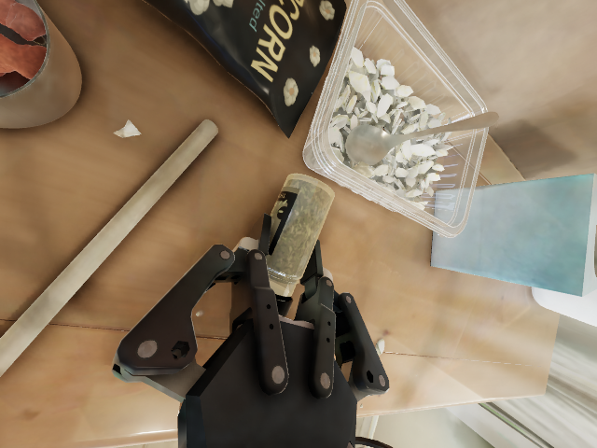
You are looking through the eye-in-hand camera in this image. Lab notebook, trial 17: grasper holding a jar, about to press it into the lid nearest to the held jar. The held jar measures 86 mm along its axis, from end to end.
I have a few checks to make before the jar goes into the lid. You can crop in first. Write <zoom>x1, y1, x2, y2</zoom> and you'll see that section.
<zoom>200, 150, 380, 330</zoom>
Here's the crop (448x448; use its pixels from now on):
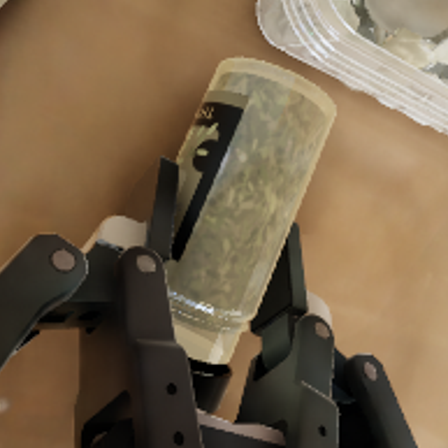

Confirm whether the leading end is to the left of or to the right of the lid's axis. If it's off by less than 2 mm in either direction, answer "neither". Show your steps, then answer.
Leading end at (173, 335), lid at (167, 345)
Gap along the axis ≈ 4.0 mm
Pushed straight in, it lands at (168, 348)
Its miss has a component of 1.9 px right
Scale that way ≈ 3.21 px/mm
Offset = 1.9 / 3.21 = 0.6 mm
Answer: neither

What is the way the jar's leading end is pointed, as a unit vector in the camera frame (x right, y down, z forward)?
[-0.38, 0.92, -0.12]

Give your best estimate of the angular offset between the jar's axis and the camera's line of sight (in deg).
78°

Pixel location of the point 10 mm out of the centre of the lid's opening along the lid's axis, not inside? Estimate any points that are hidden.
(180, 315)

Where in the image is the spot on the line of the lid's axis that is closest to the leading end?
(172, 333)
